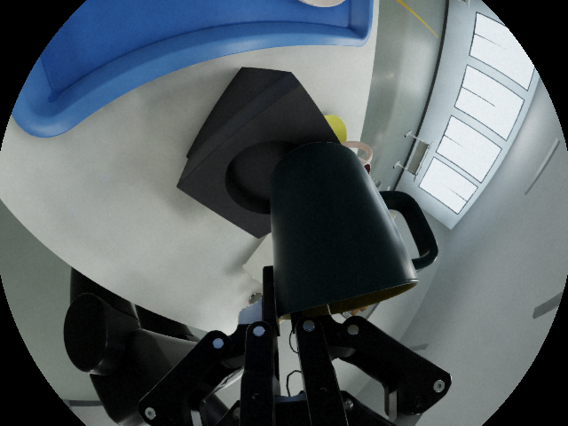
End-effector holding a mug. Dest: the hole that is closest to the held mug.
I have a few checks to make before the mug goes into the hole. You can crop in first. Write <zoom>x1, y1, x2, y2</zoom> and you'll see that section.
<zoom>160, 60, 490, 390</zoom>
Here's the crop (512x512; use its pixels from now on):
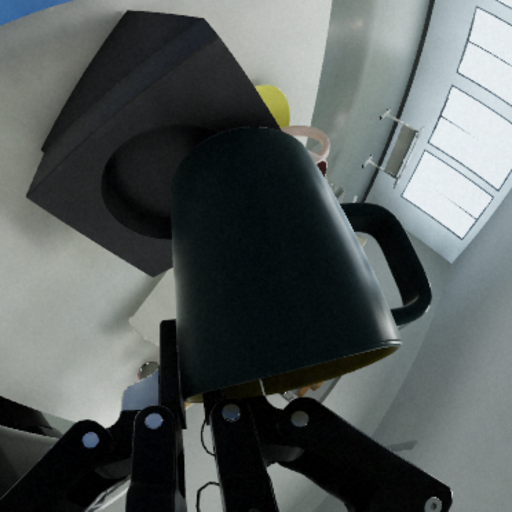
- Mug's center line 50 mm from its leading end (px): x=266, y=264
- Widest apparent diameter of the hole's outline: 149 px
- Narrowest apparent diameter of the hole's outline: 114 px
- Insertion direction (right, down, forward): [-0.10, -0.76, 0.64]
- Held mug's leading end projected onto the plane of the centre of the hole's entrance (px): x=240, y=175
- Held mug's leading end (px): x=242, y=180
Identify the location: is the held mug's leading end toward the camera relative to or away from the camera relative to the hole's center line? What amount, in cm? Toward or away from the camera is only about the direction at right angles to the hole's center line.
Toward, 0.1 cm
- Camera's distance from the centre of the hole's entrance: 16.7 cm
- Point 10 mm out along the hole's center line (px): x=177, y=203
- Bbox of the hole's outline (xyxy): [100, 125, 249, 239]
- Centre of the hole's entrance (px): x=176, y=190
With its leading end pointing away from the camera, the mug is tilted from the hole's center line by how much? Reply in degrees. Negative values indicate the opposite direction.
-5
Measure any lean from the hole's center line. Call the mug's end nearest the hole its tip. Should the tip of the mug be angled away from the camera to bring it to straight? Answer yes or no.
yes
